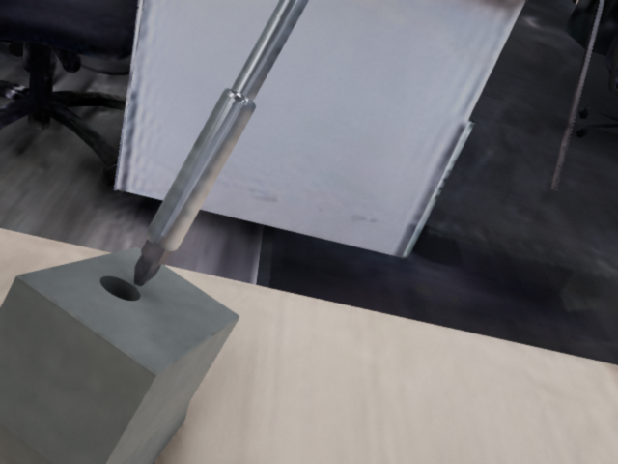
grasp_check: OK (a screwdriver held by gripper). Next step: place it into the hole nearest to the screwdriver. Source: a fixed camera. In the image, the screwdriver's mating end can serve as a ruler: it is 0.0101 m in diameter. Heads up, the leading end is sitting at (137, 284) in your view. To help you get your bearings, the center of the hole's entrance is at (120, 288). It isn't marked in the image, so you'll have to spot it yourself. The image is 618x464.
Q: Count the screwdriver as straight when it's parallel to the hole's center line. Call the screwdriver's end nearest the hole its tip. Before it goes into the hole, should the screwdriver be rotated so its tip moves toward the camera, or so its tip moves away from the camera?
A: It should be rotated so its tip moves away from the camera.

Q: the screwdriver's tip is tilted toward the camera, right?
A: yes

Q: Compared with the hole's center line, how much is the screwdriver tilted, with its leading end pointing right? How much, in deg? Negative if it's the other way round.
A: 0

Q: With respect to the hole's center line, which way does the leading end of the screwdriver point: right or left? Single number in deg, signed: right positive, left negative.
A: 0

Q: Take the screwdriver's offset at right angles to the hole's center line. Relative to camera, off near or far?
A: Far
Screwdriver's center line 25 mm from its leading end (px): (179, 209)
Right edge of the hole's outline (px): (140, 297)
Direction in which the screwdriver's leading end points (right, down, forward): [-0.50, 0.86, 0.10]
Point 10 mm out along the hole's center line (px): (136, 258)
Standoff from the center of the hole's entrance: 1.3 mm
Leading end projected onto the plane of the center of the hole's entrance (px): (135, 288)
